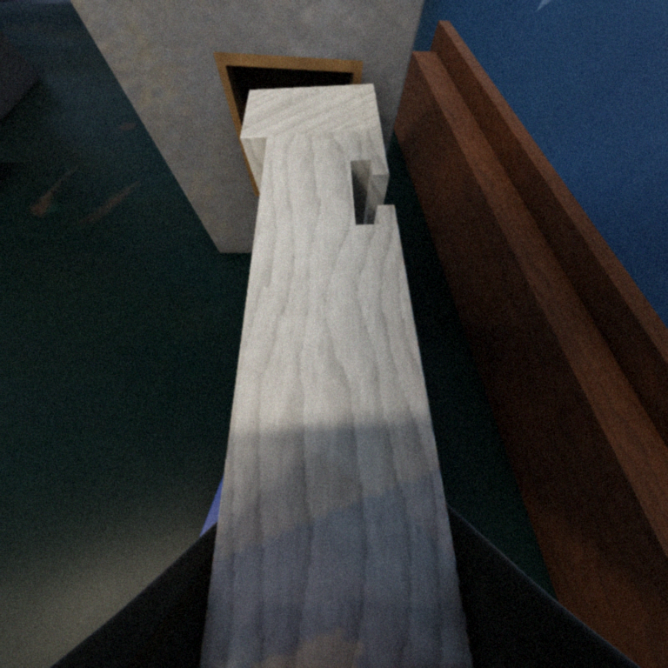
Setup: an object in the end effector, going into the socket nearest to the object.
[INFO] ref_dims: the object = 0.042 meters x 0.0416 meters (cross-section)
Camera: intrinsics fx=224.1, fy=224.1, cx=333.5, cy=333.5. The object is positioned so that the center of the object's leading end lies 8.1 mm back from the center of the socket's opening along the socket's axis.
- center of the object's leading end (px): (317, 155)
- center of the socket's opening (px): (297, 143)
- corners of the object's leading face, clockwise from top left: (249, 89), (373, 83), (362, 199), (280, 203)
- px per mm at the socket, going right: 2.4
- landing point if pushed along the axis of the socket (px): (317, 143)
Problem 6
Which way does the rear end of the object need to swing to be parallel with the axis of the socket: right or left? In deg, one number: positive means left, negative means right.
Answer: -0.5
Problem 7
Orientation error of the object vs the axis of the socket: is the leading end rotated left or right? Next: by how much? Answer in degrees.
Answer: 0.5° right
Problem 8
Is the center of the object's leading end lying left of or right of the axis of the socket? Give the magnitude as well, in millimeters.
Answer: 9 mm right
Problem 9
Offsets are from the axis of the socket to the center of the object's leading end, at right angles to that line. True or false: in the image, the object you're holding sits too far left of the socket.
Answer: False
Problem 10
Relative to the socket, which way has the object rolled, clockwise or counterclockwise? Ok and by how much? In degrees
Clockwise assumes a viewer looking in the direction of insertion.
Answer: 4.4° counterclockwise
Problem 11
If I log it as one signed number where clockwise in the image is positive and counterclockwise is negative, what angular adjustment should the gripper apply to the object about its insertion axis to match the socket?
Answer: 4.4°
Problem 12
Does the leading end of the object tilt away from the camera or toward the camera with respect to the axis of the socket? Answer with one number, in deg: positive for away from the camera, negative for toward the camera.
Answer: -0.7
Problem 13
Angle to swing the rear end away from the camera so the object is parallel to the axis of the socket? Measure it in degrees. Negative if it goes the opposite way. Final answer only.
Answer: -0.7
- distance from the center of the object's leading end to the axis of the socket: 9 mm
